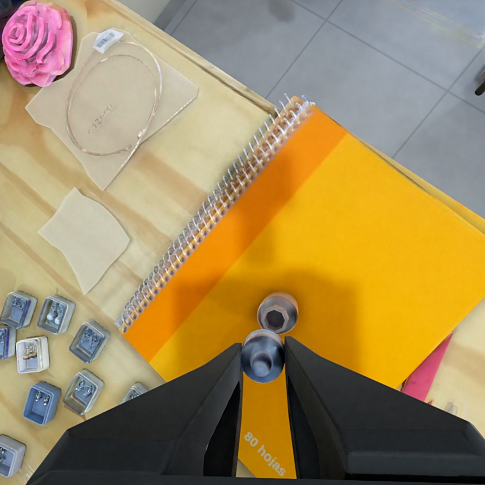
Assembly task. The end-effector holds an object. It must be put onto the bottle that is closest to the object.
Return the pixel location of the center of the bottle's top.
(274, 320)
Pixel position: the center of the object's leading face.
(263, 351)
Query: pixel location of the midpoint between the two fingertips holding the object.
(263, 355)
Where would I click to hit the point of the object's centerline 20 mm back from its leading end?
(261, 365)
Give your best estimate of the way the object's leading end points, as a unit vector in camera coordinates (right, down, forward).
[0.10, 0.13, 0.99]
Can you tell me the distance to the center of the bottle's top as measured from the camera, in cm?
15.1 cm
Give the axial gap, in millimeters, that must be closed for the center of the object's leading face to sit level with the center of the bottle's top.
Can't tell exactly when looking along the axis: about 22 to 38 mm. A look from the side would settle it.
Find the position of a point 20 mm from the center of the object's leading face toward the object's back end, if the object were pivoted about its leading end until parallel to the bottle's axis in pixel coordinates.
(255, 368)
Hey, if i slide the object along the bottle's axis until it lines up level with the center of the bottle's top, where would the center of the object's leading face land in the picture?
(272, 335)
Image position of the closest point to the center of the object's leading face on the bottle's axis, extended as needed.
(266, 333)
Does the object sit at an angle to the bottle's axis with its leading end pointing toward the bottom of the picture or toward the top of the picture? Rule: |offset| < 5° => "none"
none
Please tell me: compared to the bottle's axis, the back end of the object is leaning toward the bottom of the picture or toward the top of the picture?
Up
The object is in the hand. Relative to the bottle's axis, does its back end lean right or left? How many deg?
Right, 6°
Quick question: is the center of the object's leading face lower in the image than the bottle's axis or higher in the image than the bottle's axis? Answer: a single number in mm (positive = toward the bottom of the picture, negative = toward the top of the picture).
7.0
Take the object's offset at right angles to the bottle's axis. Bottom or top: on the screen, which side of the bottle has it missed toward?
bottom
